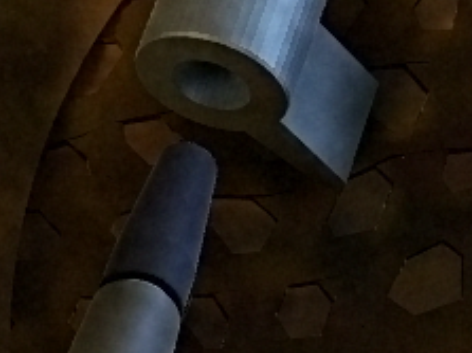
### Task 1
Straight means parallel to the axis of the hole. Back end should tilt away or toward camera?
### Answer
away

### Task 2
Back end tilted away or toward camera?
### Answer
toward

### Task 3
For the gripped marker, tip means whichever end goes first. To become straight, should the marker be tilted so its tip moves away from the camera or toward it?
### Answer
It should be tilted so its tip moves toward the camera.

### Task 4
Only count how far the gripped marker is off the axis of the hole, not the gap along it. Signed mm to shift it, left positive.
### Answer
0.7 mm

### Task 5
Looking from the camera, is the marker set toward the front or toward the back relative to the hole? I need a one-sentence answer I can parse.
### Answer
It is set toward the front.

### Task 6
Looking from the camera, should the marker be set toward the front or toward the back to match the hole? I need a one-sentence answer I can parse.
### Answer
It should be set toward the back.

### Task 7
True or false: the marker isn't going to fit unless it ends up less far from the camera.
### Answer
False
